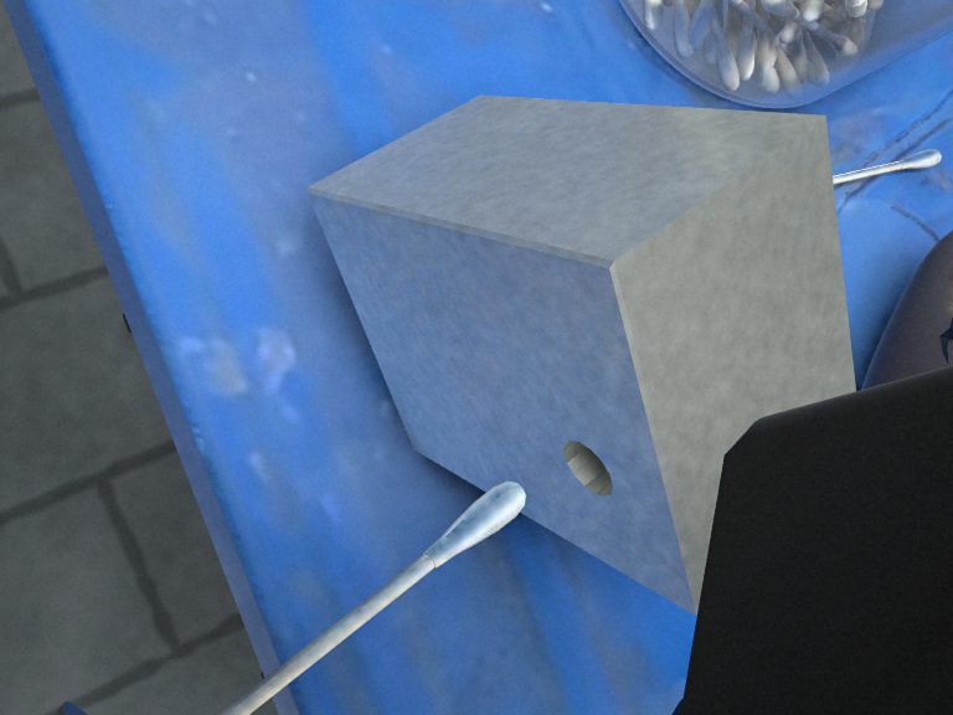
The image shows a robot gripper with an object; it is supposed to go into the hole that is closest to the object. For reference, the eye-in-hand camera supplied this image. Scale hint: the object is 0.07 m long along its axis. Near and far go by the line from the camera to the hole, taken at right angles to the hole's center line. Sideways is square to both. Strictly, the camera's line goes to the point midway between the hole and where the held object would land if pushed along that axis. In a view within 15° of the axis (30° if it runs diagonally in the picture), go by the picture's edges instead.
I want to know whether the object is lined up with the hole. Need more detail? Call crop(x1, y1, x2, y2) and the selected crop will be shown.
crop(330, 310, 730, 710)
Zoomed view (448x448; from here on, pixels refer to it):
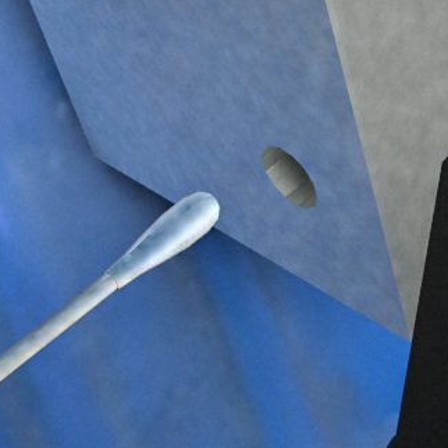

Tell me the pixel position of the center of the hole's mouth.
[288, 177]

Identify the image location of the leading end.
[213, 200]

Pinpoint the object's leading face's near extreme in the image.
[219, 195]

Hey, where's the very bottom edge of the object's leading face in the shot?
[224, 214]

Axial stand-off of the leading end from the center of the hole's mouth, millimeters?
11.4 mm

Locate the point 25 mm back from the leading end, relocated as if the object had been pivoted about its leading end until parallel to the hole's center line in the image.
[32, 342]

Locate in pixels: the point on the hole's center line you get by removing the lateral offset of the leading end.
[218, 233]

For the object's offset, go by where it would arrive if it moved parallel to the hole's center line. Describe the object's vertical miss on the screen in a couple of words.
Too far up

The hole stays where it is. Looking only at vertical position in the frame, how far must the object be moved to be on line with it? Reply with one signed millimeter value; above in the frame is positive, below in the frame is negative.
-3.2 mm

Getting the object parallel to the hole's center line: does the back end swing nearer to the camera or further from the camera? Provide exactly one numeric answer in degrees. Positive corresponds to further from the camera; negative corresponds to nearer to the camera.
3

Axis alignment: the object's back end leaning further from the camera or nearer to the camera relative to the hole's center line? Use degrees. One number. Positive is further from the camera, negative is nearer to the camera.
-3

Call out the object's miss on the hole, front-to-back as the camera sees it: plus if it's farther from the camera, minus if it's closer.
-4.9 mm

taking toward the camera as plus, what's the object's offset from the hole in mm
+4.9 mm
